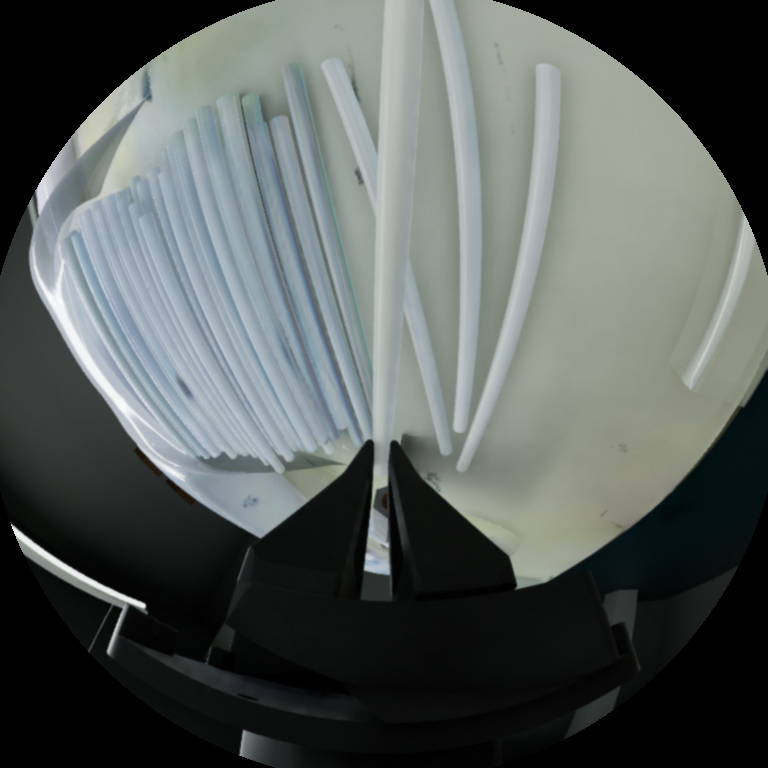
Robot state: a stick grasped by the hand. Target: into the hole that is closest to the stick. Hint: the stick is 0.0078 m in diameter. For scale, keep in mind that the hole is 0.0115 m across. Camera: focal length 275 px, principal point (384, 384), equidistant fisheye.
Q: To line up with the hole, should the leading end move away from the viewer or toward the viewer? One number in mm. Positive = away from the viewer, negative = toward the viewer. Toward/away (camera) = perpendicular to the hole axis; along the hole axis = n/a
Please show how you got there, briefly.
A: Leading end at (380, 470), hole at (392, 500)
Gap along the axis ≈ 26.2 mm
Pushed straight in, it lands at (380, 491)
Its miss has a component of 8.9 px away from the viewer
Scale that way ≈ 1.61 px/mm
Offset = 8.9 / 1.61 = 5.5 mm
So: -5.5

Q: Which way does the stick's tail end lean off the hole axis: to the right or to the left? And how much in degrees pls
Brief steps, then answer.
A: Leading end at (380, 470)
50 mm back along its center line: (384, 401)
If it were straight, that would be at (381, 401)
The difference has a component of 2.3 px to the right
At about 2.92 px/mm, that's 2.3 / 2.92 = 0.8 mm
Its tail end leans asin(0.8 / 50) = 1° that way, so its leading end points to the left
So: Right, 1°

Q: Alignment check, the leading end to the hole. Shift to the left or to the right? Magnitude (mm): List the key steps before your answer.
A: Leading end at (380, 470), hole at (392, 500)
Gap along the axis ≈ 26.2 mm
Pushed straight in, it lands at (380, 491)
Its miss has a component of 12.7 px to the left
Scale that way ≈ 1.79 px/mm
Offset = 12.7 / 1.79 = 7.1 mm
So: Right, 7.1 mm

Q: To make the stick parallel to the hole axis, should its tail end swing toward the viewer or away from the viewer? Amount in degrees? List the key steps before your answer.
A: If it were straight, the stick would be seen about 28° from end-on
It's seen about 28° from end-on
Its tail end leans 28 - 28 = 0°
So: 0°

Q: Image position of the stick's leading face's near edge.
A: (379, 477)

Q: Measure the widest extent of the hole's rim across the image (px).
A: 21 px

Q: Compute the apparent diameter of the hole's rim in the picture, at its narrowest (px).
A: 18 px

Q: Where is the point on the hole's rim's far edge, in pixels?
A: (392, 491)

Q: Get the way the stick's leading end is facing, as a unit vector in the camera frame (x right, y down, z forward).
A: [-0.04, 0.71, 0.70]

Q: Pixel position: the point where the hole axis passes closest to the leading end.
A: (394, 481)
